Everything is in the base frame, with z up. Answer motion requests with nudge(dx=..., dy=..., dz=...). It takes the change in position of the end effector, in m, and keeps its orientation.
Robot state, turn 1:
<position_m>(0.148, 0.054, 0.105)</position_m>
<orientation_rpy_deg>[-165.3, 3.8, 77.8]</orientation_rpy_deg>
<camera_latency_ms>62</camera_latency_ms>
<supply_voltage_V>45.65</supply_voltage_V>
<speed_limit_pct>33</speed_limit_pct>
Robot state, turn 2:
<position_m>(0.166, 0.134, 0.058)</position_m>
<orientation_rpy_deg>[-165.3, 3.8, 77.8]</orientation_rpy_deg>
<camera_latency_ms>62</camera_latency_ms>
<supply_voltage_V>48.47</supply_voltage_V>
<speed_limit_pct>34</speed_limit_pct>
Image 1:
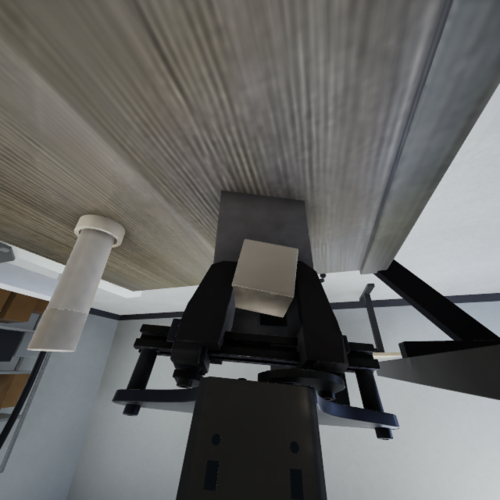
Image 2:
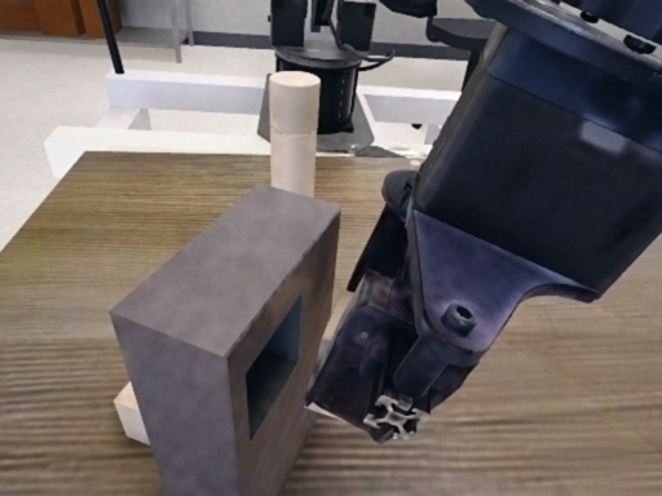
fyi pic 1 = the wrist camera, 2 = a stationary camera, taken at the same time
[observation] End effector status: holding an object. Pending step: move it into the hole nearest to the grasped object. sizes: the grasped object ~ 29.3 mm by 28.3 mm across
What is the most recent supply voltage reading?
48.47 V
